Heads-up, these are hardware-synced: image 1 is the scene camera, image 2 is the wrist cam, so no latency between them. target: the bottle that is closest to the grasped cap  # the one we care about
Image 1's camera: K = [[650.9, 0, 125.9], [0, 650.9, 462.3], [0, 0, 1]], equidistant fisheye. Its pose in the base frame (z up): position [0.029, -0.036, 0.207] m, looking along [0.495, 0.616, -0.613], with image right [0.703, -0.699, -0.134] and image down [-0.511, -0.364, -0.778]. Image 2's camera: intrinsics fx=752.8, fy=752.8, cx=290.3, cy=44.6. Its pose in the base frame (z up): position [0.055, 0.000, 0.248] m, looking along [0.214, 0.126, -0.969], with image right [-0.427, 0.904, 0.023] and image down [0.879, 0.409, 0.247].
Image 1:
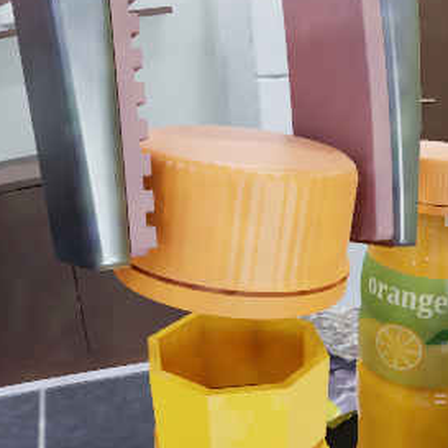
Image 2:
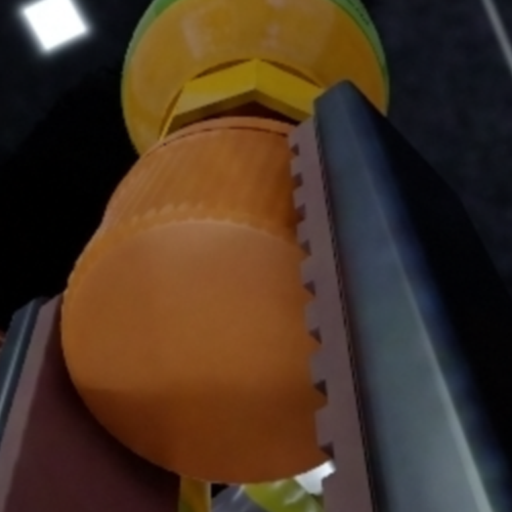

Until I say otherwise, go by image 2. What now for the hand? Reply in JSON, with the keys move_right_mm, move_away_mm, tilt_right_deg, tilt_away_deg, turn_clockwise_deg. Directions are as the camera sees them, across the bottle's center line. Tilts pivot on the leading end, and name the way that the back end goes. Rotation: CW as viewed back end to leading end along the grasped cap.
{"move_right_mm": -0.7, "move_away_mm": -1.8, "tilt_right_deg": 8, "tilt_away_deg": -3, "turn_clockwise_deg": 0}
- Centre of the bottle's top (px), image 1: (235, 345)
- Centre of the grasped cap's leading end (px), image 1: (229, 267)
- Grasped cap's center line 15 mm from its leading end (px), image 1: (239, 161)
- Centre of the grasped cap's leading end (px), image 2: (251, 251)
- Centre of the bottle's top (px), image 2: (248, 192)
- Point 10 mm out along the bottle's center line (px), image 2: (246, 231)
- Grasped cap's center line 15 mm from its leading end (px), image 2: (222, 341)
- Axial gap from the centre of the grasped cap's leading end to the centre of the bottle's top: 11.3 mm
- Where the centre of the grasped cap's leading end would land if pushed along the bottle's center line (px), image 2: (253, 205)
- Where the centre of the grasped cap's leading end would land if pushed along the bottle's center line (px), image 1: (234, 339)
